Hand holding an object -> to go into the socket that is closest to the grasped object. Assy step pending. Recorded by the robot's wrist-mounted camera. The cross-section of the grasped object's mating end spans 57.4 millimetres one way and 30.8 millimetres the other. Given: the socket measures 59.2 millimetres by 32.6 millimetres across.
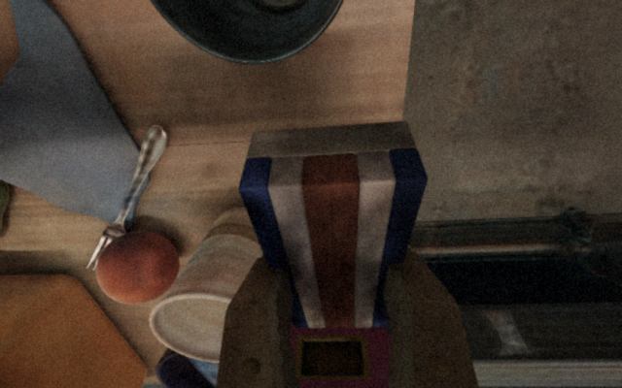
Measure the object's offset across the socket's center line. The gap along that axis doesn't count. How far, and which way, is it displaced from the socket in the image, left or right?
10.7 mm right
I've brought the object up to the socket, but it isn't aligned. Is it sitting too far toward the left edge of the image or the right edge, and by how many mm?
The right edge, 10.7 mm
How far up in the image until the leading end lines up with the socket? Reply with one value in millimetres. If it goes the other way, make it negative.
1.6
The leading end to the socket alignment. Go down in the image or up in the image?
up
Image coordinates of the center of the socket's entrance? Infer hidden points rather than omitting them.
(331, 356)
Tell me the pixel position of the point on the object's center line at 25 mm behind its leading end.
(337, 286)
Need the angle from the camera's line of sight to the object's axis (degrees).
22
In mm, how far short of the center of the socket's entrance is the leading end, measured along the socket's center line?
Hard to tell when looking along the axis: about 125 to 159 mm. A side view would settle it.
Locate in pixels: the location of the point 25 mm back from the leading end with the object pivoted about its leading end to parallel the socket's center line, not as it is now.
(337, 286)
